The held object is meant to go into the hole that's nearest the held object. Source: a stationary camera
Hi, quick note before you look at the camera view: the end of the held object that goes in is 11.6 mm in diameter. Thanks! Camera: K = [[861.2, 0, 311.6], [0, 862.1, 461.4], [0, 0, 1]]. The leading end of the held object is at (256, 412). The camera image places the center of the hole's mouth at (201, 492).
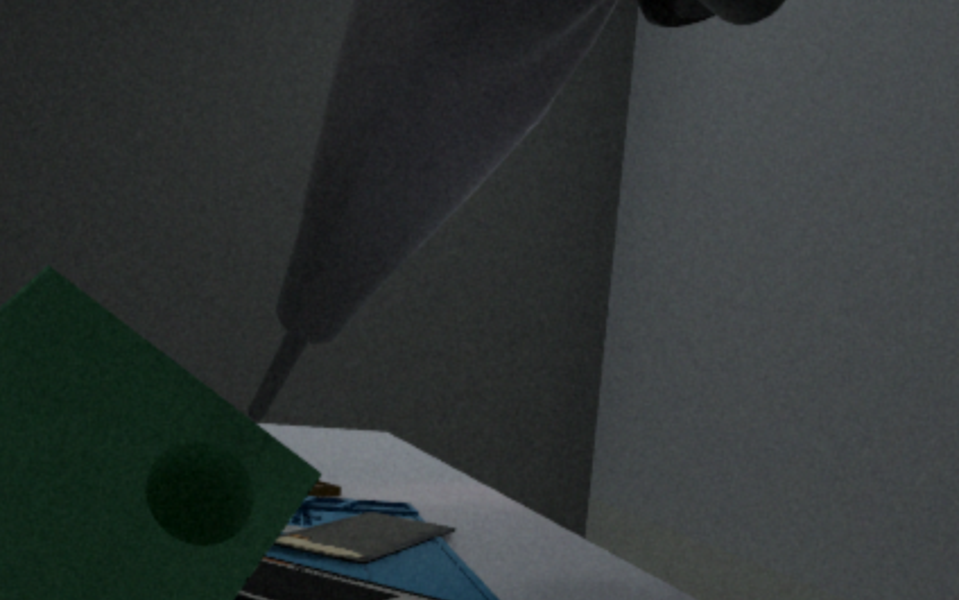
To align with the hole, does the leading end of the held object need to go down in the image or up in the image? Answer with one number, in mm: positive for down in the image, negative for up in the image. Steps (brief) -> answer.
Leading end at (256, 412), hole at (201, 492)
Gap along the axis ≈ 12.1 mm
Pushed straight in, it lands at (227, 456)
Its miss has a component of 39.2 px up in the image
Scale that way ≈ 7.86 px/mm
Offset = 39.2 / 7.86 = 5.0 mm
Answer: 5.0

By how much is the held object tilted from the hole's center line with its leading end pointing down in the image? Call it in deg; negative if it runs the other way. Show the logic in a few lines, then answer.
Leading end at (256, 412)
30 mm back along its center line: (361, 220)
If it were straight, that would be at (367, 241)
The difference has a component of 20.2 px up in the image
At about 10.38 px/mm, that's 20.2 / 10.38 = 1.9 mm
Its back end leans asin(1.9 / 30) = 4° that way, so its leading end points down in the image
Answer: 4

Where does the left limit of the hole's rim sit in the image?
(145, 485)

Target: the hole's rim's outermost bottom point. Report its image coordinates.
(198, 545)

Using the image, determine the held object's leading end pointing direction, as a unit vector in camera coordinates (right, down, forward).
[-0.32, 0.45, 0.83]

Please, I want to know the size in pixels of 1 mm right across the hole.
8.6
